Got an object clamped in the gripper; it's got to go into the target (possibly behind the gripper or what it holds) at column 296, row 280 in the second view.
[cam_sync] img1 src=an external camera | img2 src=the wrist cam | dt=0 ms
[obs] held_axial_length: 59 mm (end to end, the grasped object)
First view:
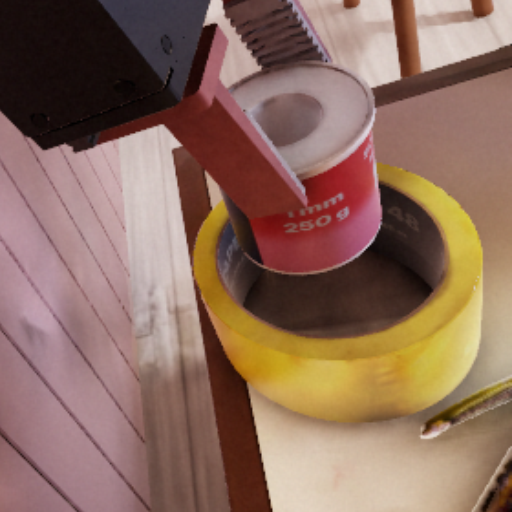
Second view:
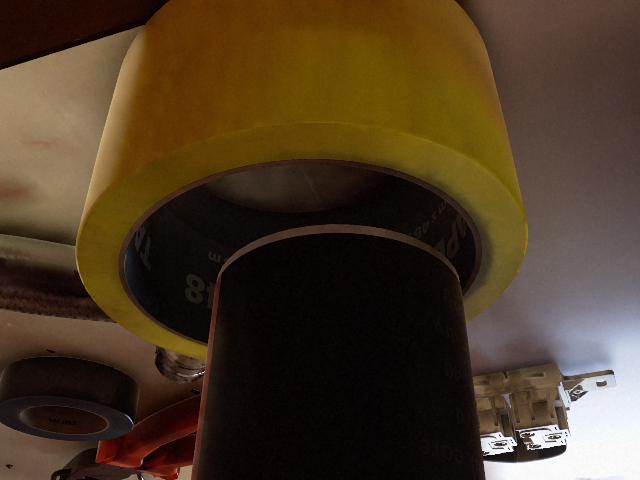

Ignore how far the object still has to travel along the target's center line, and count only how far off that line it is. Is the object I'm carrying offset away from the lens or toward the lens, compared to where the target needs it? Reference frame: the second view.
It's offset toward the lens.

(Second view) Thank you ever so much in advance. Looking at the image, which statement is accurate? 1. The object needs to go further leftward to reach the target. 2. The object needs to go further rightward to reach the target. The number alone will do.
1

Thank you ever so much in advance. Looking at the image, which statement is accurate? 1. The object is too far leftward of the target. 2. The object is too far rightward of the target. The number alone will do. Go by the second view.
2

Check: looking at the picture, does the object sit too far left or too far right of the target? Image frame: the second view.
Too far right
